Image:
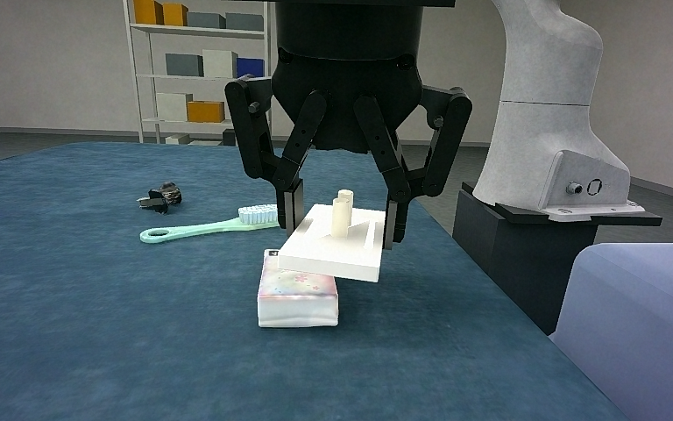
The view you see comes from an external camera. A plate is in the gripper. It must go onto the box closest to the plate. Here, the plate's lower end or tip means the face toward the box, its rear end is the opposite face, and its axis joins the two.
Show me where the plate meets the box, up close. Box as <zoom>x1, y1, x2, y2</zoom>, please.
<zoom>180, 90, 500, 410</zoom>
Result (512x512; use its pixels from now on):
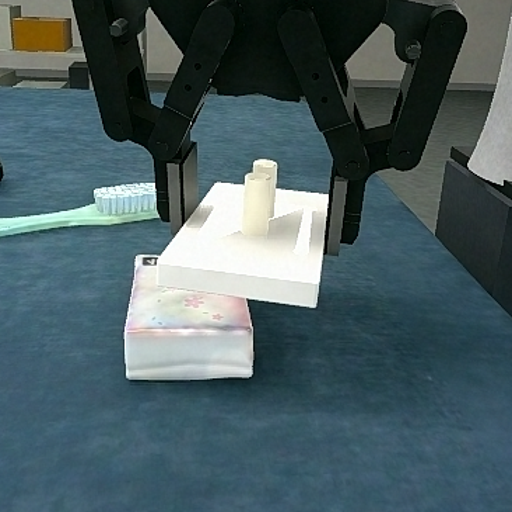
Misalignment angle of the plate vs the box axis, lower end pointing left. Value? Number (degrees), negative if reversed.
1
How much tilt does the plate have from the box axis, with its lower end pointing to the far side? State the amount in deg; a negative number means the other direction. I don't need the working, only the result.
1
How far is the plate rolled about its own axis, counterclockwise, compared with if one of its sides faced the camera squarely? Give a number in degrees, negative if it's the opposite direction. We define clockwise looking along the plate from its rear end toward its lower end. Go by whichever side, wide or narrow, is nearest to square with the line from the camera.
-8
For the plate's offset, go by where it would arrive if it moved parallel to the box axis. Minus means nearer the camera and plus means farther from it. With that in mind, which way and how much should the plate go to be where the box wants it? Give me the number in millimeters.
+6.3 mm
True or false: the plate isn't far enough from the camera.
True
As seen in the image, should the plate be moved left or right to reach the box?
Left
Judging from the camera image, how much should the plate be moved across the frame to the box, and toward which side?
29.8 mm toward the left
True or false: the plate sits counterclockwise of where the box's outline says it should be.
False.
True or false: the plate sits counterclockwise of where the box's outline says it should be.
False.
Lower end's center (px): (256,244)
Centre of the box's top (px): (188,286)
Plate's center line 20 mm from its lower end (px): (258,201)
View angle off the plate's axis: 66°
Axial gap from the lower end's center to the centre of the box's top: 24.8 mm
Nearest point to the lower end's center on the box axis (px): (188,236)
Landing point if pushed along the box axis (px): (253,295)
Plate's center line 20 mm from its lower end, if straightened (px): (258,200)
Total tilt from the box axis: 1°
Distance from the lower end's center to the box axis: 30.5 mm
